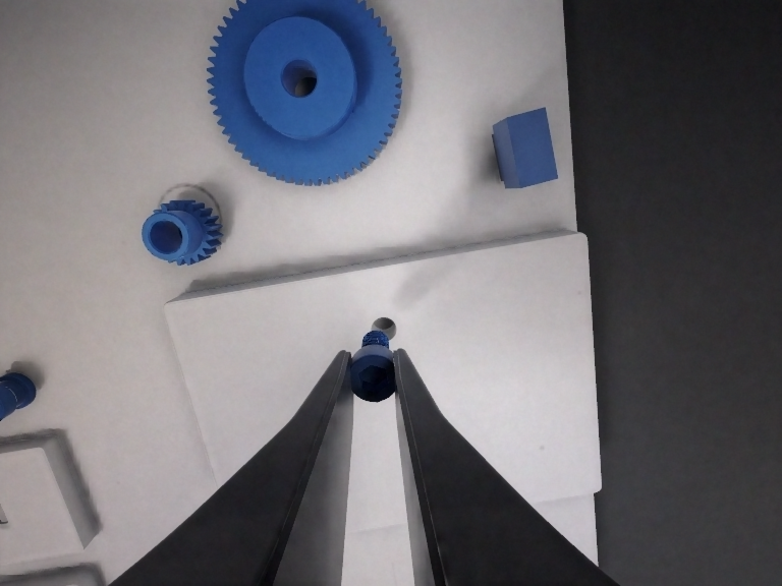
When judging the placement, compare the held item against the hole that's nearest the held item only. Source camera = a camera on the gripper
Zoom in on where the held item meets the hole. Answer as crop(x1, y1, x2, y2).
crop(320, 280, 440, 400)
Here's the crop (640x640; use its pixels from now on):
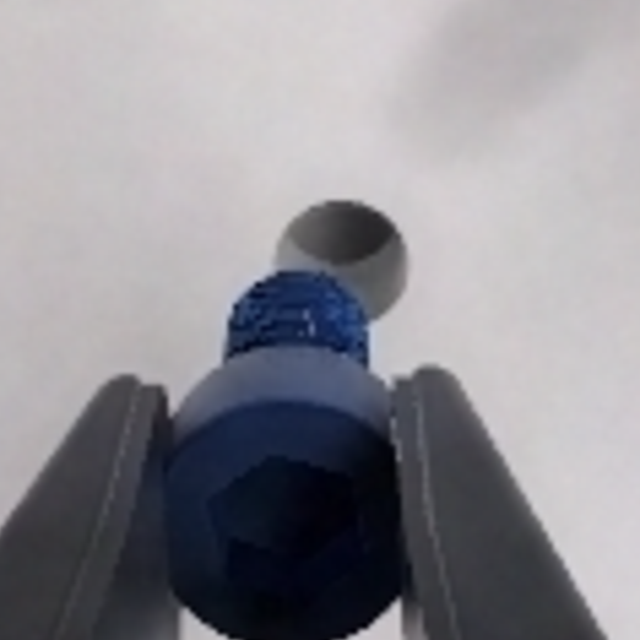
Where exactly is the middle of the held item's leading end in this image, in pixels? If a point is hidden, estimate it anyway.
(297, 333)
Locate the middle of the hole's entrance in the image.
(341, 265)
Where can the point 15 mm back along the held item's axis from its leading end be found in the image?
(290, 427)
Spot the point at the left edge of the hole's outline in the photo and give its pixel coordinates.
(274, 265)
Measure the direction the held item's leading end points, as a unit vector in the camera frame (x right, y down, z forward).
[-0.01, -0.22, 0.98]
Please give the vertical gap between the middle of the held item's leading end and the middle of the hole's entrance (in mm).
19.3 mm
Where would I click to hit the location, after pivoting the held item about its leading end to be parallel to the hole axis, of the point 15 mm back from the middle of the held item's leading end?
(293, 432)
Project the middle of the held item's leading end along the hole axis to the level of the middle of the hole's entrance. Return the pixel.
(300, 233)
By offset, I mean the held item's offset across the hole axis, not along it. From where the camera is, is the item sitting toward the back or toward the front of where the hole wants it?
front
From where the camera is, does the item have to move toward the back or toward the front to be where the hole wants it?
back
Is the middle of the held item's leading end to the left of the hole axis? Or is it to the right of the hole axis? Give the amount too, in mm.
left, 2.8 mm
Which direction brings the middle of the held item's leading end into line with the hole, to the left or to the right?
right
